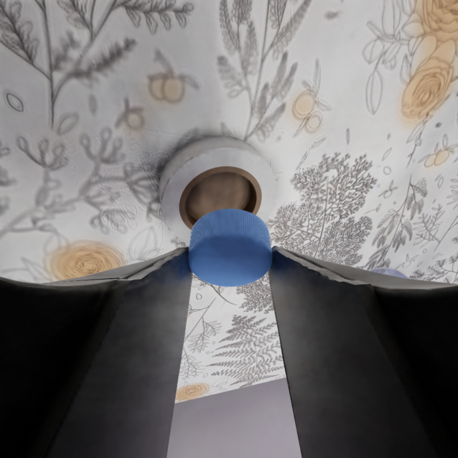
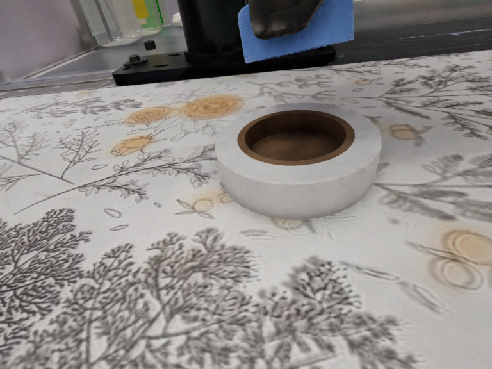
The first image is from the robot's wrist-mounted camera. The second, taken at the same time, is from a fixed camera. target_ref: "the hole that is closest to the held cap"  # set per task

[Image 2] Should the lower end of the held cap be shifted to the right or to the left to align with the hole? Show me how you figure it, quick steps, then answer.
Leading end at (297, 52), hole at (293, 133)
Gap along the axis ≈ 26.0 mm
Pushed straight in, it lands at (297, 129)
Its miss has a component of 3.4 px to the right
Scale that way ≈ 2.79 px/mm
Offset = 3.4 / 2.79 = 1.2 mm
So: Left

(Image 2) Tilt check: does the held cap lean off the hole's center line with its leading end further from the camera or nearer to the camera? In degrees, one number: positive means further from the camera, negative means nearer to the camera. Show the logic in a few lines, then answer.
If it were straight, the held cap would be seen about 78° from end-on
It's seen about 90° from end-on
Its rear end leans 90 - 78 = 12° further from the camera, so its leading end points nearer to the camera
So: -12

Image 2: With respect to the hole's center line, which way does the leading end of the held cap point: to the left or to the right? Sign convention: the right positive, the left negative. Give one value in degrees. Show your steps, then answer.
Leading end at (297, 52)
10 mm back along its center line: (293, 15)
If it were straight, that would be at (297, 14)
The difference has a component of 4.1 px to the left
At about 3.55 px/mm, that's 4.1 / 3.55 = 1.2 mm
Its rear end leans asin(1.2 / 10) = 7° that way, so its leading end points to the right
So: 7

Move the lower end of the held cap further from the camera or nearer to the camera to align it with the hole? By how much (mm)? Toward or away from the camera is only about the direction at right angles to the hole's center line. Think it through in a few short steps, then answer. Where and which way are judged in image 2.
Image 2: leading end at (297, 52), hole at (293, 133)
Image 1: leading end at (229, 237), hole at (221, 204)
Let g be the gap along the axis, d the offset away from image 2's camera, and s the offset to the right in image 2
s ≈ 1.2 mm
In image 2 it looks 24.3 mm out along the axis: 0.89 g + 0.47 d = 24.3
In image 1 it looks -2.0 mm across the axis (right is positive): -0.91 d + 0.42 s = -2.0
Solving: g = 25.9 mm, d = 2.8 mm
So: Nearer, 2.8 mm
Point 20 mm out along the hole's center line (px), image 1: (232, 230)
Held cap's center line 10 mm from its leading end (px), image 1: (230, 256)
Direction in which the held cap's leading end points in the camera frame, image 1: [-0.01, -0.71, 0.71]
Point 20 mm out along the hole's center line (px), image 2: (293, 76)
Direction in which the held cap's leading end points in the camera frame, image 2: [0.20, 0.89, 0.40]
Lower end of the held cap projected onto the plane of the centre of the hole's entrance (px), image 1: (216, 202)

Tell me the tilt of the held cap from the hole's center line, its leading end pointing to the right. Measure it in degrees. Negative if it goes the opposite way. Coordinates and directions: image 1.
14

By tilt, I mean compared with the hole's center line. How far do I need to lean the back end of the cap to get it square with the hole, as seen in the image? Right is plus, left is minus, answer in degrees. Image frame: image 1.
14°

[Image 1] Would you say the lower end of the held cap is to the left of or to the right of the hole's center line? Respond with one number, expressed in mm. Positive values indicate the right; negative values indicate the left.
-2.0
